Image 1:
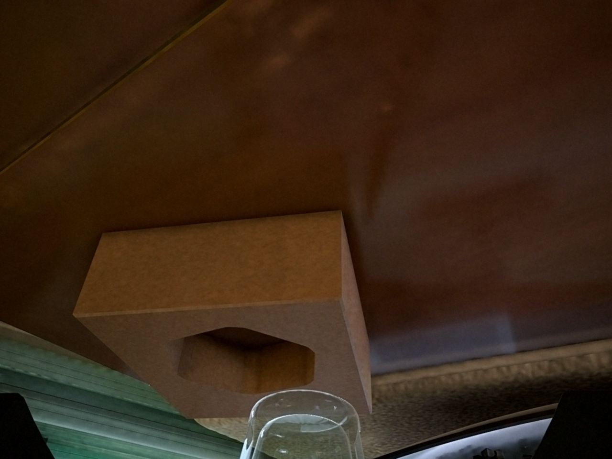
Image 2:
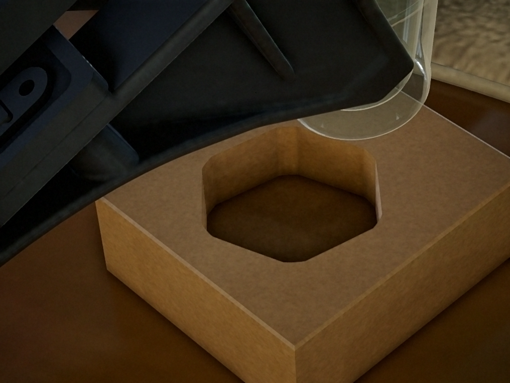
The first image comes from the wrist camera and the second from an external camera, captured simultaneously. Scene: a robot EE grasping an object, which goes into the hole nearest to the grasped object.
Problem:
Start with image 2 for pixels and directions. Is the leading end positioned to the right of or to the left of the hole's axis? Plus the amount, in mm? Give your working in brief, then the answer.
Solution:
Leading end at (358, 91), hole at (290, 191)
Gap along the axis ≈ 2.3 mm
Pushed straight in, it lands at (358, 98)
Its miss has a component of 70.1 px to the right
Scale that way ≈ 4.1 px/mm
Offset = 70.1 / 4.1 = 17.1 mm
=> 17.1 mm right

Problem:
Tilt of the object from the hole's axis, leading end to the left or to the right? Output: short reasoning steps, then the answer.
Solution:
Leading end at (358, 91)
10 mm back along its center line: (354, 62)
If it were straight, that would be at (357, 60)
The difference has a component of 3.7 px to the left
At about 4.08 px/mm, that's 3.7 / 4.08 = 0.9 mm
Its rear end leans asin(0.9 / 10) = 5° that way, so its leading end points to the right
=> Right

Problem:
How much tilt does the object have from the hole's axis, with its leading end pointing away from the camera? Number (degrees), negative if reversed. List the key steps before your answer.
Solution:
If it were straight, the object would be seen about 49° from end-on
It's seen about 46° from end-on
Its rear end leans 49 - 46 = 3° nearer to the camera, so its leading end points further from the camera
=> 3

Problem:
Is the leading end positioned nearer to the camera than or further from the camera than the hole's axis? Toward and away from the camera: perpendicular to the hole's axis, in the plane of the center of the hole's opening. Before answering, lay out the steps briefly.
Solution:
Image 2: leading end at (358, 91), hole at (290, 191)
Image 1: leading end at (304, 413), hole at (242, 364)
Let g be the gap along the axis, d the offset away from image 2's camera, and s the offset to the right in image 2
s ≈ 17.1 mm
In image 2 it looks 24.1 mm out along the axis: 0.72 g + 0.7 d - 0.02 s = 24.1
In image 1 it looks 22.7 mm across the axis (right is positive): 0.91 d - 0.41 s = 22.7
Solving: g = 2.2 mm, d = 32.6 mm
=> Further

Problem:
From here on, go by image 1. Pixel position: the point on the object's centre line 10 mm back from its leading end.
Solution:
(303, 442)

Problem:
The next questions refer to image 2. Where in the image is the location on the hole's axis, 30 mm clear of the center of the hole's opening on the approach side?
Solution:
(285, 94)

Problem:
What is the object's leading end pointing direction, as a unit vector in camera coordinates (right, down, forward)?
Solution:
[0.14, 0.67, 0.73]

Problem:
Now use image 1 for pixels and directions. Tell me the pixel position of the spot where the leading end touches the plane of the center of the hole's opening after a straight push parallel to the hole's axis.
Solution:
(305, 406)
